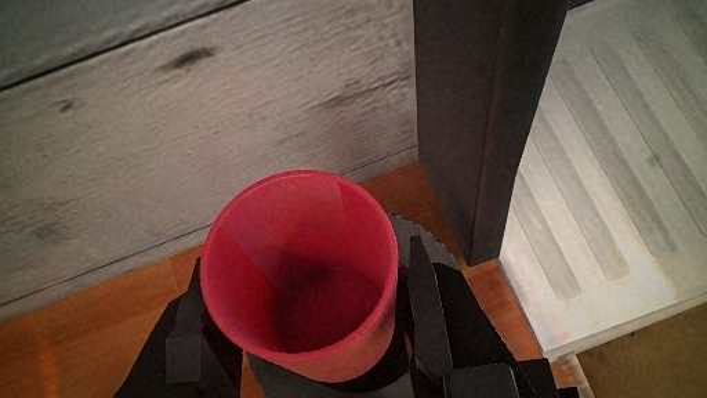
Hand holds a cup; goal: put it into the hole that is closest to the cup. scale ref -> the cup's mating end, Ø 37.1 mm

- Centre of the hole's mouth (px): x=356, y=318
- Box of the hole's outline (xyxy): [286, 248, 429, 392]
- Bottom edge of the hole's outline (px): x=356, y=392
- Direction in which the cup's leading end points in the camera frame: [0.11, 0.40, 0.91]
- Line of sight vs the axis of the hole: 12°
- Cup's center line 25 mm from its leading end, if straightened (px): x=321, y=302
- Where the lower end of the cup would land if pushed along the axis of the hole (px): x=336, y=323
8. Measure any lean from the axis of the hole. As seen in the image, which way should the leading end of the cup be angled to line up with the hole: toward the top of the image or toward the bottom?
top
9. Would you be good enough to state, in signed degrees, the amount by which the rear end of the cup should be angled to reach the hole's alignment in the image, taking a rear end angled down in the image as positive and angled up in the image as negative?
+3°
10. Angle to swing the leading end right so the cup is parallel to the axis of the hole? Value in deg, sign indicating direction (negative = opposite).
-1
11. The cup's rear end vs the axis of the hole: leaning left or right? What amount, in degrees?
1° left
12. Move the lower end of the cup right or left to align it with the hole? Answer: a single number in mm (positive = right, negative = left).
5.8
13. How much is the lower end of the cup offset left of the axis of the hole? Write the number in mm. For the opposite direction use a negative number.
5.8
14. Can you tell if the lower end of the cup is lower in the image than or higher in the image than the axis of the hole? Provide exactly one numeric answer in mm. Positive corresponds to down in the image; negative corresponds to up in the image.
1.5
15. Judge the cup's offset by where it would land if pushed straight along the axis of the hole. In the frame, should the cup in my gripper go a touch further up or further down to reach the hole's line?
up
